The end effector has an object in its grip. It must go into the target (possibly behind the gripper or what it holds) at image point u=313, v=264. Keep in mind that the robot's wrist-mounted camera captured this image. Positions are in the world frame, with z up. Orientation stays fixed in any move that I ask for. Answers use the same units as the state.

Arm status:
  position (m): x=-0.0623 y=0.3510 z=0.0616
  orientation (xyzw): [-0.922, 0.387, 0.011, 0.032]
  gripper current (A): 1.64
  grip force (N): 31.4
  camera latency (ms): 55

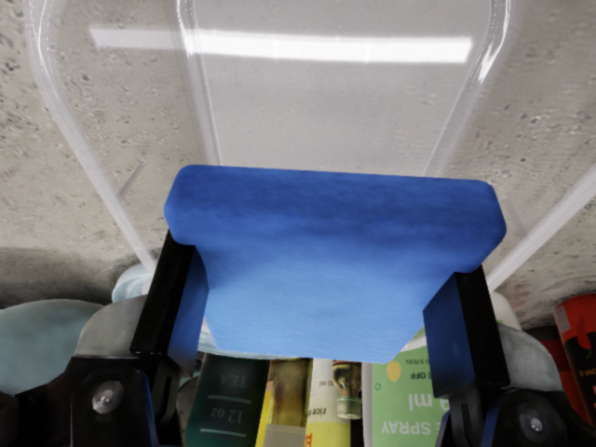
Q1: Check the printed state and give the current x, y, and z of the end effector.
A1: x=-0.0623 y=0.3510 z=0.0616
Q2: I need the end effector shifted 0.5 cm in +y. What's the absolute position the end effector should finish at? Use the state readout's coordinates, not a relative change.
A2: x=-0.0623 y=0.3560 z=0.0616
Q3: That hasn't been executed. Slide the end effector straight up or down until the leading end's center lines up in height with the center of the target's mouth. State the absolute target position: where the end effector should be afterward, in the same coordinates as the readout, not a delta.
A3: x=-0.0623 y=0.3510 z=0.0578
